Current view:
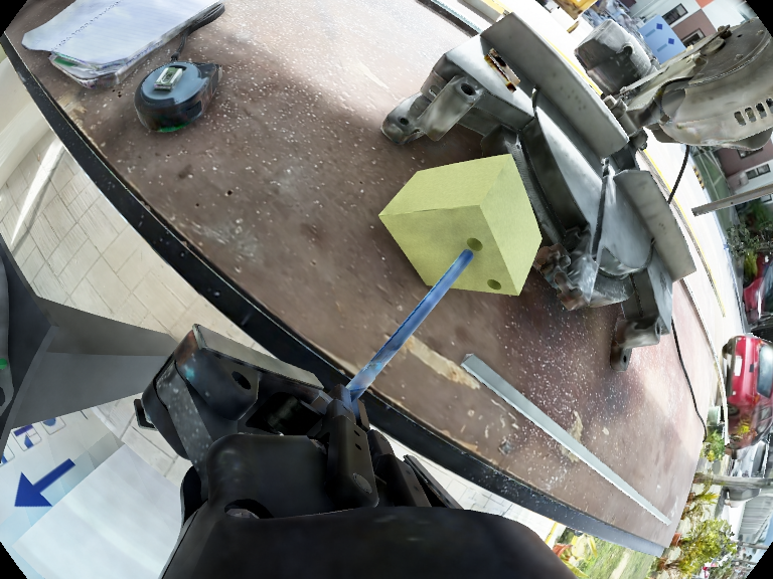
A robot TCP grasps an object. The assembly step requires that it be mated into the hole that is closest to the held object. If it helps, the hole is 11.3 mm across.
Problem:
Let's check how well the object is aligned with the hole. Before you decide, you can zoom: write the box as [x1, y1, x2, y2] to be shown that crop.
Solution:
[430, 210, 540, 320]
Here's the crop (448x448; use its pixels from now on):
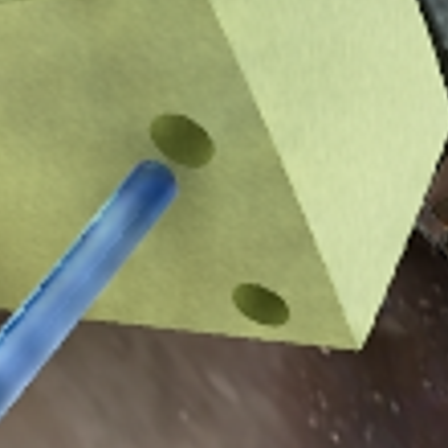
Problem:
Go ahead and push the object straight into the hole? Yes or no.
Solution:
No. Swing the object's tail end 7° right and 2° towards the camera, pivoting on its leading end. Shift the object 6.2 mm towards the camera. Then slide it straight in.
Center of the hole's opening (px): [181, 140]
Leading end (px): [160, 174]
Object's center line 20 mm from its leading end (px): [91, 260]
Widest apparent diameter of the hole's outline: 72 px
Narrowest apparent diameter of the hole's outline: 44 px
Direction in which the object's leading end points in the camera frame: [0.64, -0.70, 0.32]
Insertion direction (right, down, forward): [0.54, -0.75, 0.38]
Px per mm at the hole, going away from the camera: 4.0
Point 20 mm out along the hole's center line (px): [128, 233]
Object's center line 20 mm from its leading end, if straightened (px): [106, 267]
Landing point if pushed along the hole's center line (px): [168, 160]
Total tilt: 7°
